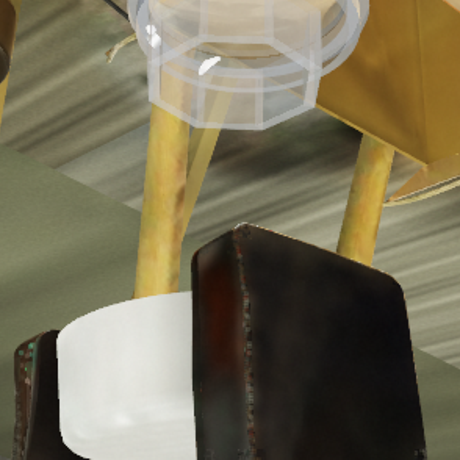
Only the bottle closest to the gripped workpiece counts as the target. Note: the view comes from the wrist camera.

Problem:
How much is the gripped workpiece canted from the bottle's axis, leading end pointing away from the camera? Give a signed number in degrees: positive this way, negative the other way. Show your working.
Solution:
If it were straight, the gripped workpiece would be seen about 69° from end-on
It's seen about 73° from end-on
Its back end leans 73 - 69 = 4° away from the camera, so its leading end points towards the camera
=> -4
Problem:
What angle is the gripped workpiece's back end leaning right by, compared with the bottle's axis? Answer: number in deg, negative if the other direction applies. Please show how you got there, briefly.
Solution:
Leading end at [180, 332]
10 mm back along its center line: [193, 426]
If it were straight, that would be at [176, 424]
The difference has a component of 16.9 px right
At about 9.85 px/mm, that's 16.9 / 9.85 = 1.7 mm
Its back end leans asin(1.7 / 10) = 10° that way, so its leading end points left
=> 10
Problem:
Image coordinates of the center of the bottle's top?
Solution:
[232, 85]
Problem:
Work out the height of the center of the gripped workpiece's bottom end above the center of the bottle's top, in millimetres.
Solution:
31.8 mm
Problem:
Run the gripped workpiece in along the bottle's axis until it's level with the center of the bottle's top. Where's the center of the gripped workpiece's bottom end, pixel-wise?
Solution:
[192, 83]
